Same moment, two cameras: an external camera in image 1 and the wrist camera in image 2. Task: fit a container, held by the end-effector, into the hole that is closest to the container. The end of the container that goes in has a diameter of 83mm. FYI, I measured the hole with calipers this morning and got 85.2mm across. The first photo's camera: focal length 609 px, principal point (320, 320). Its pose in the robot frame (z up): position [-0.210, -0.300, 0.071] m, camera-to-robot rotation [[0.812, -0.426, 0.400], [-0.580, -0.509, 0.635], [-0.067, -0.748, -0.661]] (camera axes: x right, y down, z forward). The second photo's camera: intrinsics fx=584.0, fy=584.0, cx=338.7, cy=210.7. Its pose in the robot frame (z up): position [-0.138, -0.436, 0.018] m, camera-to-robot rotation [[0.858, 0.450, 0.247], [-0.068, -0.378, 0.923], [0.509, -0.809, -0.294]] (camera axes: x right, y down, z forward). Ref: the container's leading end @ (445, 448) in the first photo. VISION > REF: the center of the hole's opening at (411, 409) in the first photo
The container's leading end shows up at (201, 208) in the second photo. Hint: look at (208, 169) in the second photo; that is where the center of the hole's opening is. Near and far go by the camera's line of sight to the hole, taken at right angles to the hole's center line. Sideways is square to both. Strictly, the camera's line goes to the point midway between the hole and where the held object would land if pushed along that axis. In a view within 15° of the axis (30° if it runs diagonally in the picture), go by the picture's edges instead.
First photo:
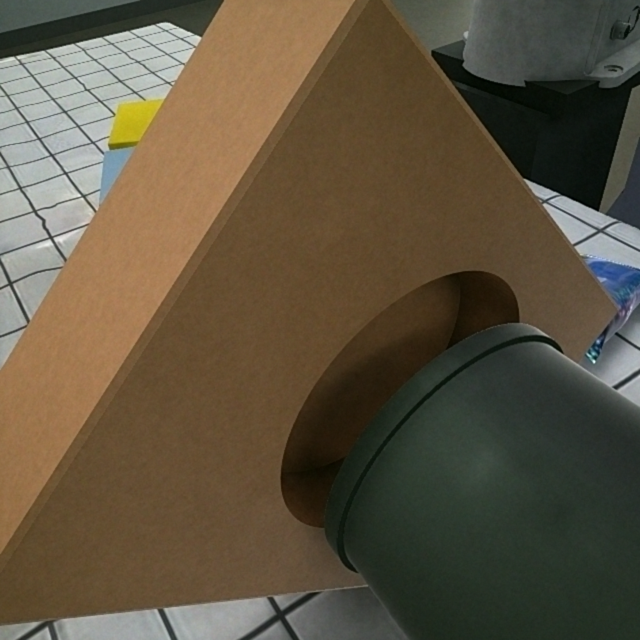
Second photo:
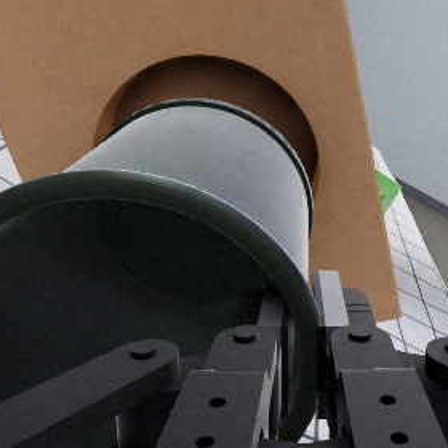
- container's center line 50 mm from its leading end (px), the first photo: (598, 593)
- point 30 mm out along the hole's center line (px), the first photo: (494, 483)
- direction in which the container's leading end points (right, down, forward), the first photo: [-0.56, -0.52, 0.64]
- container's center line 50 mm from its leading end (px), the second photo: (172, 270)
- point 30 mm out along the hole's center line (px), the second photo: (195, 197)
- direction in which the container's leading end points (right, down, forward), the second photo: [-0.05, -0.37, 0.93]
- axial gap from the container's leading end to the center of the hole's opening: 9.7 mm
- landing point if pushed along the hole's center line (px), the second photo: (205, 199)
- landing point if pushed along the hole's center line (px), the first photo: (421, 427)

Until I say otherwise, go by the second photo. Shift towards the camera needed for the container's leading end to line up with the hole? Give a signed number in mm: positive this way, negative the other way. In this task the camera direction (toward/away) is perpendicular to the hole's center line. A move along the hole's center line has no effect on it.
11.7

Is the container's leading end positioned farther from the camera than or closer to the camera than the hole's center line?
farther

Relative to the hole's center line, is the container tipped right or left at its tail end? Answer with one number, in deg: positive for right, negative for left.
-1
